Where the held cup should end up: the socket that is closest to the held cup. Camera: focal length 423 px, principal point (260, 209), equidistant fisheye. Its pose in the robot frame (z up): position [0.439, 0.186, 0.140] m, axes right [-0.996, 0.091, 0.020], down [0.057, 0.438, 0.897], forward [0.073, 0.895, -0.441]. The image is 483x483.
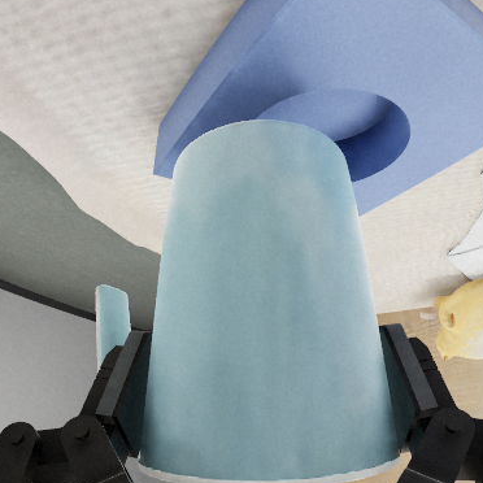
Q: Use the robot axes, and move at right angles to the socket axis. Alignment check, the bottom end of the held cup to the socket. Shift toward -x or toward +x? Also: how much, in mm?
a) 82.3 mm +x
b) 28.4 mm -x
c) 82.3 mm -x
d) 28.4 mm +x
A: b
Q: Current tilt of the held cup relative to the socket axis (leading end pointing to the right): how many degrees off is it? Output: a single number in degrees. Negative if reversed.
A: -1
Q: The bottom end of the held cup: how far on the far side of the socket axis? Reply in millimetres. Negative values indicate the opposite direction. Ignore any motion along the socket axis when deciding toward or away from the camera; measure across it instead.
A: -16.6
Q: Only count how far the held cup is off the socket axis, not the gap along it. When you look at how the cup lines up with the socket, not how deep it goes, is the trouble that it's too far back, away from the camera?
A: No
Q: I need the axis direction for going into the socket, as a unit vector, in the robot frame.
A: [0.00, 0.00, -1.00]
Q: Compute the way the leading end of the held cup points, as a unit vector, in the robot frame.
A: [0.01, 0.02, -1.00]
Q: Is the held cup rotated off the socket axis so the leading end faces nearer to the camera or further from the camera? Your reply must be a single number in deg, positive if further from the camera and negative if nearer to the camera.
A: 1
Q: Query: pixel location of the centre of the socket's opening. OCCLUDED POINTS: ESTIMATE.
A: (327, 145)
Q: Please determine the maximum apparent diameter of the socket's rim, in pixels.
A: 168 px
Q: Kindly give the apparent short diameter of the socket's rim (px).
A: 97 px
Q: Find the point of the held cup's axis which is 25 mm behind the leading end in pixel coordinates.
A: (261, 229)
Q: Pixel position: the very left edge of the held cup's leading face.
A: (179, 176)
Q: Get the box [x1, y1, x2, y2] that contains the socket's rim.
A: [243, 88, 410, 187]
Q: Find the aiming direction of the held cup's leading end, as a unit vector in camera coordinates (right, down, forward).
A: [-0.03, -0.89, 0.46]
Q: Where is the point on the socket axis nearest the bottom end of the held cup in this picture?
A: (332, 185)
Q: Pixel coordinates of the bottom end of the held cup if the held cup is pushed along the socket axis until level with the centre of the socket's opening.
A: (259, 127)
